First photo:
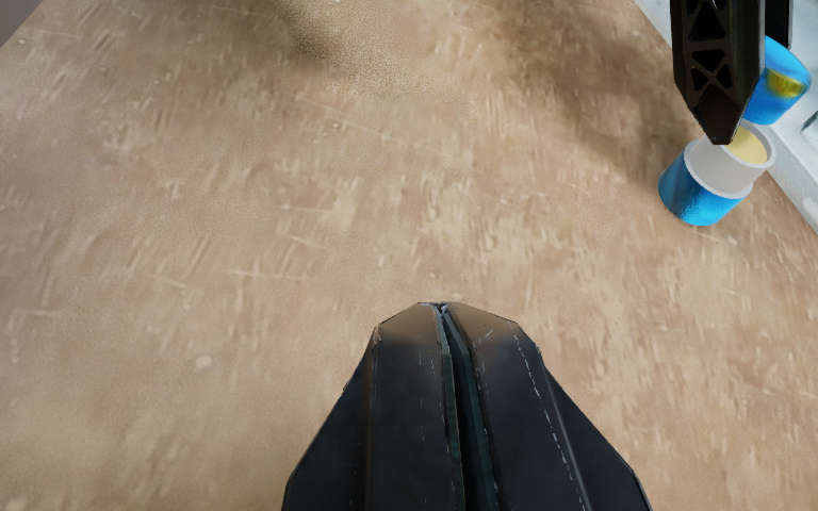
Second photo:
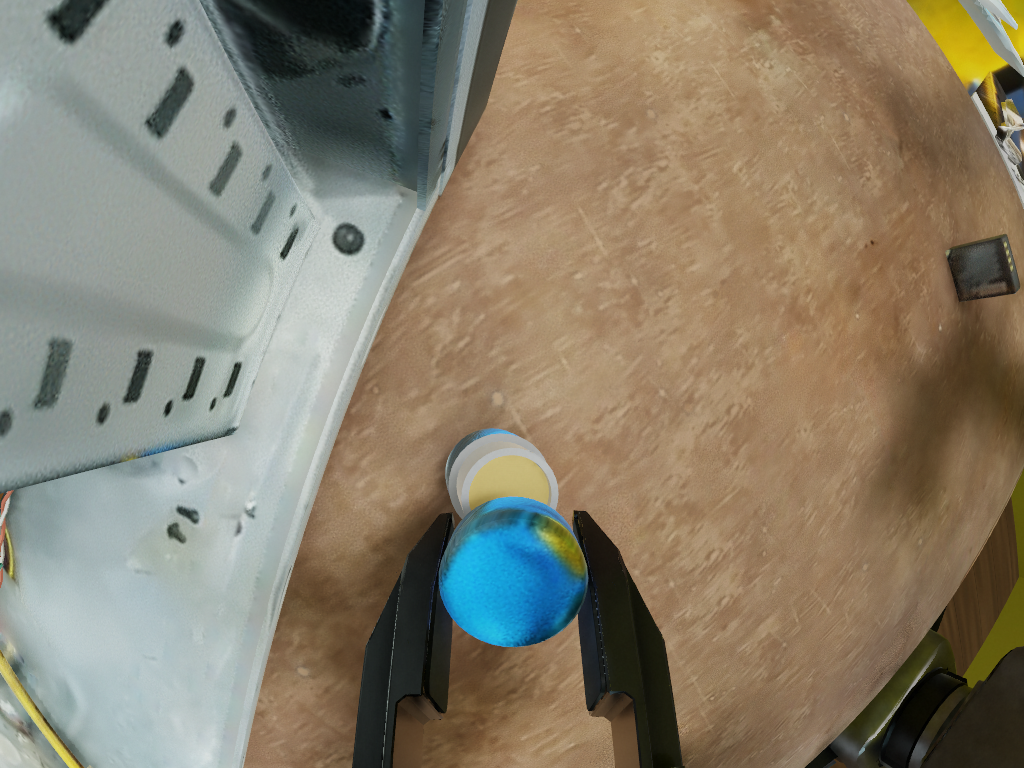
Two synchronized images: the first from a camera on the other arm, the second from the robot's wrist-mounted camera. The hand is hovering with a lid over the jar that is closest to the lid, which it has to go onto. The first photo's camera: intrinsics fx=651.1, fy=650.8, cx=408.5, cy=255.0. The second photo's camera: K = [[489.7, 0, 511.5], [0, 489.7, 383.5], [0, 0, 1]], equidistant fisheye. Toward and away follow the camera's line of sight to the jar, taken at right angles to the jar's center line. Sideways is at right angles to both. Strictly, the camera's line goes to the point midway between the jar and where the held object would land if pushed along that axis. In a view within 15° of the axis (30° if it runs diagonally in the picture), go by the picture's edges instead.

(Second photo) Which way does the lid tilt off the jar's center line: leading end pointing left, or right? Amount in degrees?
11° right
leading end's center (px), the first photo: [738, 96]
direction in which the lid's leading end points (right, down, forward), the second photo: [0.00, 0.03, 1.00]
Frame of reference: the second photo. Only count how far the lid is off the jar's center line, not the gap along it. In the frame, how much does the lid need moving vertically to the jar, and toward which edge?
13.8 mm, toward the top edge
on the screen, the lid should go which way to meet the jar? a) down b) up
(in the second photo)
b
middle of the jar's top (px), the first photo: [745, 141]
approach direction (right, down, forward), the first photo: [-0.23, 0.51, 0.83]
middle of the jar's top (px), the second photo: [510, 496]
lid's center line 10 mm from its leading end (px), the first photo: [758, 75]
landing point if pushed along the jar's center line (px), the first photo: [719, 117]
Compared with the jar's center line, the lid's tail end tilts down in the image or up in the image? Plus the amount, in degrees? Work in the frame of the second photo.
1° up
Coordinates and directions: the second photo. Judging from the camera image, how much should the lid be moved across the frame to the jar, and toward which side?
1.6 mm toward the right
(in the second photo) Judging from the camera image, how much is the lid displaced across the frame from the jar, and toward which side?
1.6 mm toward the left
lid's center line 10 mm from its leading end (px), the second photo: [513, 572]
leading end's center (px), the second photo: [513, 559]
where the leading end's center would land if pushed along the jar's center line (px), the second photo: [505, 544]
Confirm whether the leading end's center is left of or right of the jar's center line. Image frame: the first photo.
left
